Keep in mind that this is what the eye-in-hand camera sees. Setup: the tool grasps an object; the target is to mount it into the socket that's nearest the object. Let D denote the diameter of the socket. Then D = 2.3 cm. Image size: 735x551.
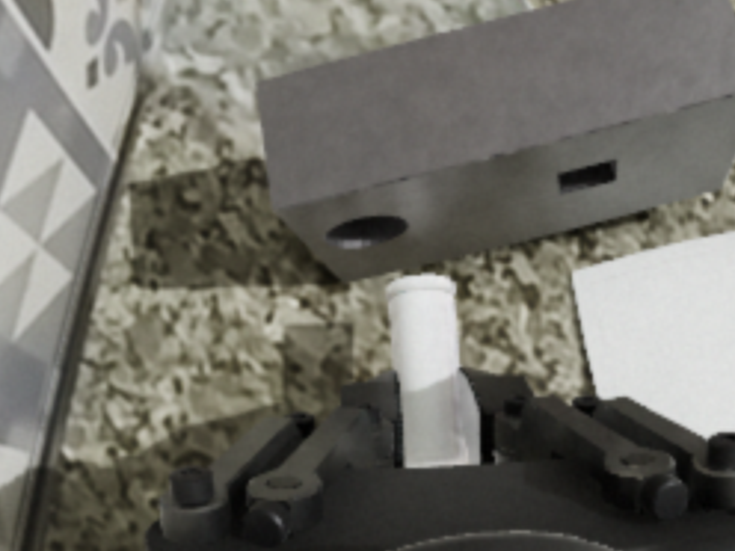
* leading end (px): [420, 284]
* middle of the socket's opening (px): [366, 232]
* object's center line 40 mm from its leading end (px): [431, 432]
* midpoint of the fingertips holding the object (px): [426, 377]
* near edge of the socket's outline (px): [362, 217]
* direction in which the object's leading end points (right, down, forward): [-0.06, -0.89, 0.45]
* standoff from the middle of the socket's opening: 16 mm
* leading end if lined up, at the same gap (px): [376, 289]
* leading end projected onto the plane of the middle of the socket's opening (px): [408, 228]

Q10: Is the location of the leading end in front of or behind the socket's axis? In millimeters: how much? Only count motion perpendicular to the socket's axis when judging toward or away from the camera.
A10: Can't tell exactly from this view: somewhere between 2 mm in front and 8 mm behind. I'd look again from closer, or from another side.

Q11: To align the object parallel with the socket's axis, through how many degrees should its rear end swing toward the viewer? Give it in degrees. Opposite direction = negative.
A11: -1
